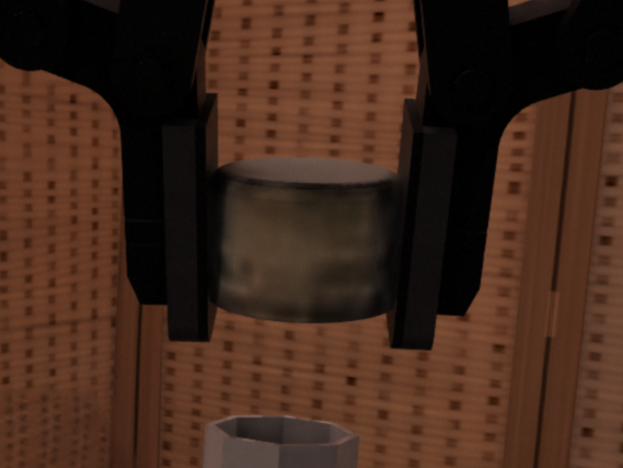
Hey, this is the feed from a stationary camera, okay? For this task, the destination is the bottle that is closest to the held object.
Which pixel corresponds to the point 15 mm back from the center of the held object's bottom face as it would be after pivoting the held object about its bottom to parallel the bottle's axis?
x=308, y=207

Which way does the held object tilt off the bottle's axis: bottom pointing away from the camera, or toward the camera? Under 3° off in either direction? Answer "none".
away

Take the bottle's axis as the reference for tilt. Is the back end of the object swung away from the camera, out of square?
No

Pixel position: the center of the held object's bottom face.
x=302, y=297

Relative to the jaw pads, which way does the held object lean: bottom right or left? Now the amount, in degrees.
0°

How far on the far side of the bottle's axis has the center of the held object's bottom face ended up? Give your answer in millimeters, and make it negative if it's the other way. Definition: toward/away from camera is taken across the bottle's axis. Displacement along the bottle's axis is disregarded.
0.7

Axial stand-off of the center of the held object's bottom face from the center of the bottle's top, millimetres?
22.9 mm

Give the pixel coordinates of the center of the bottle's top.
x=282, y=429

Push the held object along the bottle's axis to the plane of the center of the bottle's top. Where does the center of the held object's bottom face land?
x=294, y=429

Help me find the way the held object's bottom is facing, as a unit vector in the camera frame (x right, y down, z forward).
[-0.03, 0.94, 0.34]

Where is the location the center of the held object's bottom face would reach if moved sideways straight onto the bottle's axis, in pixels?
x=290, y=296

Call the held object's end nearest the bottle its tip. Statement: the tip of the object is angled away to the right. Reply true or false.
true

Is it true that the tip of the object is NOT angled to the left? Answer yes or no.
yes
